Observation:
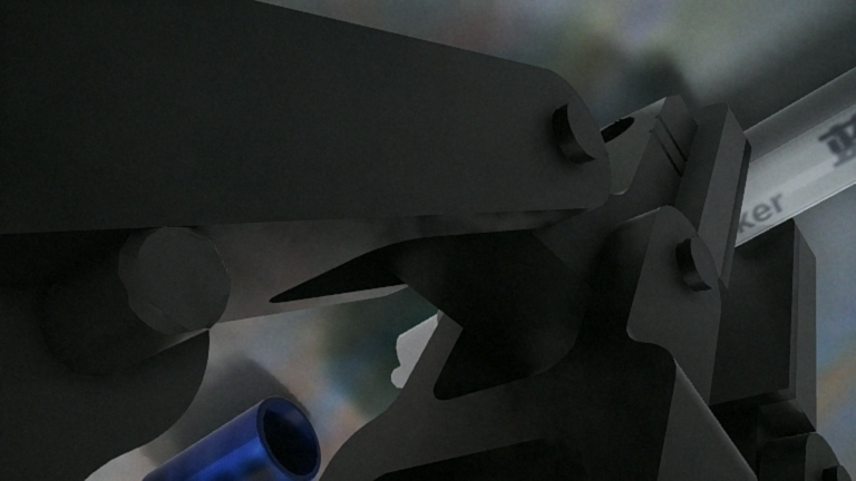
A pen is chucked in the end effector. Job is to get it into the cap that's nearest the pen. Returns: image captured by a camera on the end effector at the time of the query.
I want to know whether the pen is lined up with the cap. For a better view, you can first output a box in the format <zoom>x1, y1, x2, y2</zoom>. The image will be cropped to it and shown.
<zoom>230, 291, 420, 481</zoom>
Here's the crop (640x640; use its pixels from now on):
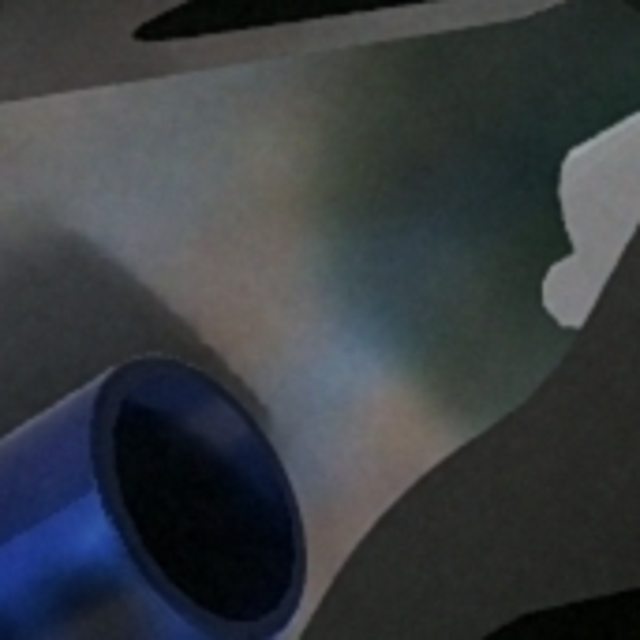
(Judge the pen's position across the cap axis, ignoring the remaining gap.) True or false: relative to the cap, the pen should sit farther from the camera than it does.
False
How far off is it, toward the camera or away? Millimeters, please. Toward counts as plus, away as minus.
-0.6 mm
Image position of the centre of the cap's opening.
(206, 495)
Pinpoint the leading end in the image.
(550, 308)
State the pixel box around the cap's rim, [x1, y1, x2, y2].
[114, 373, 293, 620]
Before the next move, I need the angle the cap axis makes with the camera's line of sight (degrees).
56 degrees
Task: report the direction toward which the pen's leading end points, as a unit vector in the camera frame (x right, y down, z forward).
[-0.81, 0.50, 0.31]
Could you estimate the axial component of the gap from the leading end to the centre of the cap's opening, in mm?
22.0 mm
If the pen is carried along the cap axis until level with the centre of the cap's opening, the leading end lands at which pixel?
(216, 500)
